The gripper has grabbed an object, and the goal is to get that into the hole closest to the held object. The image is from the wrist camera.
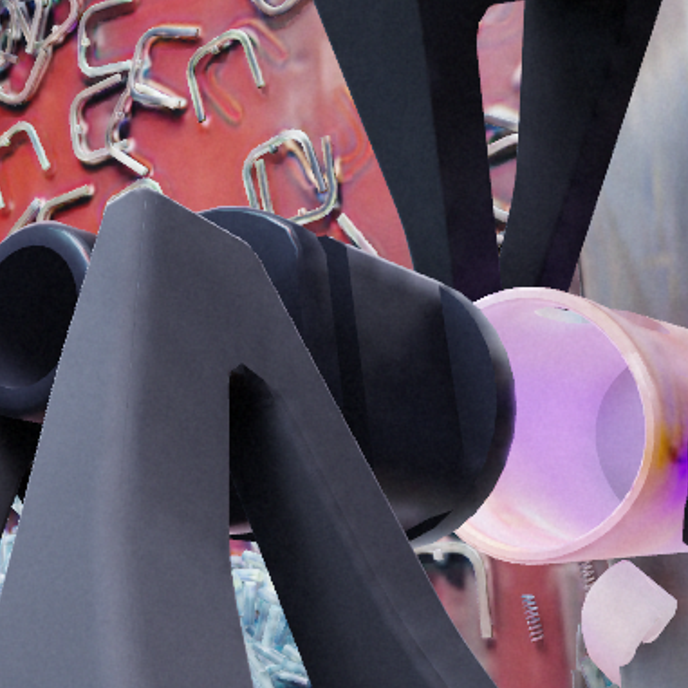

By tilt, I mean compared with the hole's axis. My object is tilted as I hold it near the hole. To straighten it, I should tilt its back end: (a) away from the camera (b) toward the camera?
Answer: b
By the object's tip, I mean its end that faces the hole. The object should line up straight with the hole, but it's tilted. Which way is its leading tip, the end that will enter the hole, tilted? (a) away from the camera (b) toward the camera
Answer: b
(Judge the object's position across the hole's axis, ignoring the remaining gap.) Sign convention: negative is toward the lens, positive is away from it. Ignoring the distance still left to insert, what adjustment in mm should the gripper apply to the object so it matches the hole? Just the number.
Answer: -2.2
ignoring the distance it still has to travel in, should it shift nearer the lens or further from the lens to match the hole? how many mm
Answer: nearer the lens, 2.2 mm
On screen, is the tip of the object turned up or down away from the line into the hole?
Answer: down
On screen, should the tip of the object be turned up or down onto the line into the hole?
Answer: up
